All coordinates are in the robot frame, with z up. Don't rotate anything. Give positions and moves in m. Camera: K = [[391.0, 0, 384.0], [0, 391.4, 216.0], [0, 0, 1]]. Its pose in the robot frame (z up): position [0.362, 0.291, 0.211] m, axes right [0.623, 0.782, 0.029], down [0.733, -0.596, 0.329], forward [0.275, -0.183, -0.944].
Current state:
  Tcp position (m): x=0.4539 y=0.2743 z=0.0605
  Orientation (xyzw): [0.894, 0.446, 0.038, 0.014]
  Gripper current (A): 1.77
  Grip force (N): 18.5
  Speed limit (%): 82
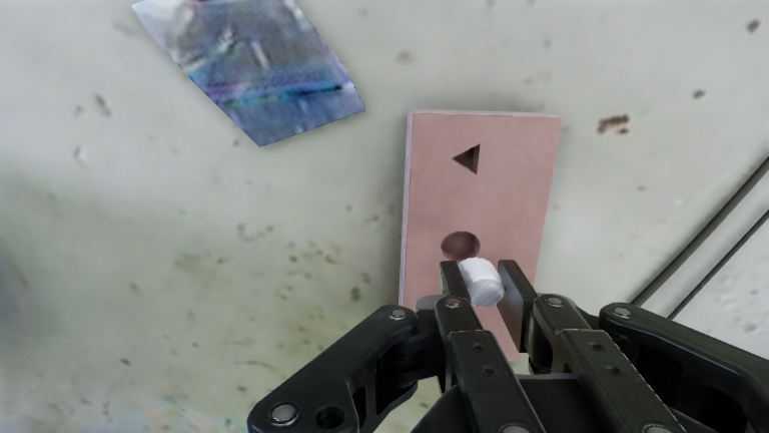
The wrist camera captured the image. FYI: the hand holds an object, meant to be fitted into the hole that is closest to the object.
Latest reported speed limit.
82%
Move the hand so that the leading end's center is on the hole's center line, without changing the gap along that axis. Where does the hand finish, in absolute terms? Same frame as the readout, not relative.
x=0.4558 y=0.2743 z=0.0605
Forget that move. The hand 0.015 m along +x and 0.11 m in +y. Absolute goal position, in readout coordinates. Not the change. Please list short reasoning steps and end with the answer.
Now at x=0.4539 y=0.2743 z=0.0605
Move by x=0.0150 y=0.1100 z=0.0000
x: 0.4539 + 0.0150 = 0.4689
y: 0.2743 + 0.1100 = 0.3843
z: 0.0605 + 0.0000 = 0.0605
=> x=0.4689 y=0.3843 z=0.0605
